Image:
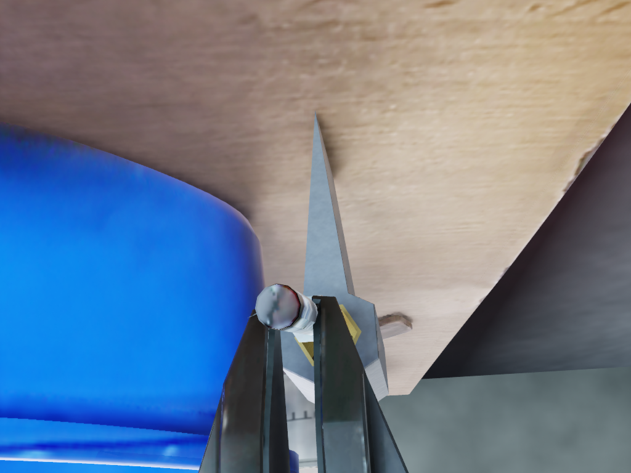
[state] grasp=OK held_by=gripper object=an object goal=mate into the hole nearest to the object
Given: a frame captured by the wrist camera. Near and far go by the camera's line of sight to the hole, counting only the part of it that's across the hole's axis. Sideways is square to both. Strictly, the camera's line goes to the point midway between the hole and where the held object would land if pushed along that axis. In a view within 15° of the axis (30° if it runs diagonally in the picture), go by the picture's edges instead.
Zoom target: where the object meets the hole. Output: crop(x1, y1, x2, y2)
crop(170, 110, 470, 410)
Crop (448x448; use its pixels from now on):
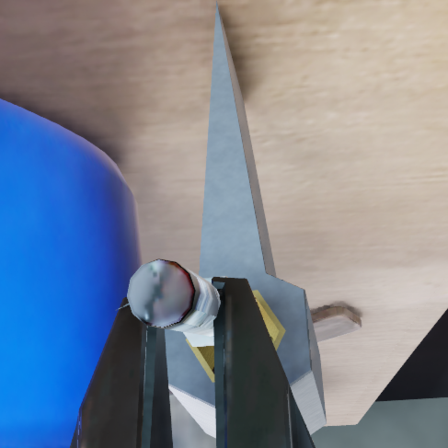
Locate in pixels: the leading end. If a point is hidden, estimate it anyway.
(212, 312)
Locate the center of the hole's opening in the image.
(235, 335)
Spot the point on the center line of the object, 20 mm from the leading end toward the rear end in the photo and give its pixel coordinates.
(194, 305)
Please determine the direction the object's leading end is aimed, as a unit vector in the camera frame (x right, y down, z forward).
[0.11, 0.17, 0.98]
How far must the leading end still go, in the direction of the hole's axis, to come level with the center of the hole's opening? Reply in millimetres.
21.6 mm
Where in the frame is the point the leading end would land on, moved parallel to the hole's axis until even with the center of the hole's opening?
(232, 350)
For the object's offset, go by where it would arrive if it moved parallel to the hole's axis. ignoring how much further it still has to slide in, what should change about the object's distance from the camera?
make it farther
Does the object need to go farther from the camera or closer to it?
Farther from the camera, by 2.3 mm.
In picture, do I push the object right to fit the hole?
Yes
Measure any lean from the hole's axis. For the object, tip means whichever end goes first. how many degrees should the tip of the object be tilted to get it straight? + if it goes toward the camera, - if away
+15°
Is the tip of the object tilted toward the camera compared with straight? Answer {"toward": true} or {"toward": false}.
{"toward": false}
